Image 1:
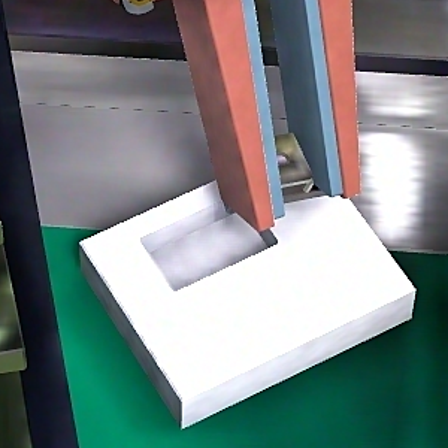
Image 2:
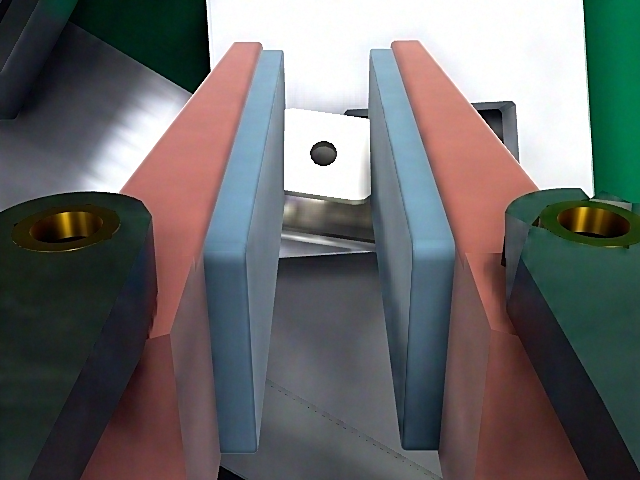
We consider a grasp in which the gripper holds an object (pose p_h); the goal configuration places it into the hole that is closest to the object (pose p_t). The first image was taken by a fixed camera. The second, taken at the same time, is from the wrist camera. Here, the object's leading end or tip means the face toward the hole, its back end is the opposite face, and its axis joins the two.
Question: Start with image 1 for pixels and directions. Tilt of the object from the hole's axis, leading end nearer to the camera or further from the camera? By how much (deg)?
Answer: further, 13 degrees

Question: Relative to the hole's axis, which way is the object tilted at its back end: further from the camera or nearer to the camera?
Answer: nearer

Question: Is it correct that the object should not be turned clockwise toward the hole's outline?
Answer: Yes

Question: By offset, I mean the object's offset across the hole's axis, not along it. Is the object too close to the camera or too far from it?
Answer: Too far

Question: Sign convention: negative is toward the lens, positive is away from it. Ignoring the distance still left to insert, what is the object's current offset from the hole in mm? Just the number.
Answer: 15

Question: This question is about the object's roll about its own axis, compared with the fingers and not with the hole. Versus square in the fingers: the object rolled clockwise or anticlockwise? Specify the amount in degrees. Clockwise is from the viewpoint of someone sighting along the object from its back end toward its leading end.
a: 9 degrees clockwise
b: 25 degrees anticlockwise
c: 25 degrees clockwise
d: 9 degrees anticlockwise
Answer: a

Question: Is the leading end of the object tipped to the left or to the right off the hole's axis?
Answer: left

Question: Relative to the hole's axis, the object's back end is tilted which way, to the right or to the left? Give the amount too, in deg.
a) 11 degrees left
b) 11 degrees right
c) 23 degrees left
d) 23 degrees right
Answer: b

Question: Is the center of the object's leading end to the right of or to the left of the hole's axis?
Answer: right

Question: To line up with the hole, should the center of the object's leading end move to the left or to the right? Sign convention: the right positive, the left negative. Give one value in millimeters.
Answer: -14
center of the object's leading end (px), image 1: (271, 174)
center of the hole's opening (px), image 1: (208, 240)
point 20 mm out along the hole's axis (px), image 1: (209, 191)
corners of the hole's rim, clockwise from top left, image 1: (138, 238), (242, 190), (279, 242), (173, 292)
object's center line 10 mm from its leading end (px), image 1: (280, 158)
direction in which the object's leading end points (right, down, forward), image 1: [-0.13, 0.35, 0.93]
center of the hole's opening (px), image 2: (433, 157)
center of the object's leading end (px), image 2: (315, 195)
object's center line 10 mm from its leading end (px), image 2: (314, 171)
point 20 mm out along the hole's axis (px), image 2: (462, 142)
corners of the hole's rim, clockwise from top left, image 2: (343, 109), (515, 100), (522, 205), (349, 215)
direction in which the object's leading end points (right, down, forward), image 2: [0.01, 0.28, 0.96]
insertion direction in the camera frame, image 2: [-0.05, 0.00, 1.00]
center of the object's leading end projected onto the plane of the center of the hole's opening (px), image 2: (314, 197)
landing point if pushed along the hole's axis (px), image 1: (270, 191)
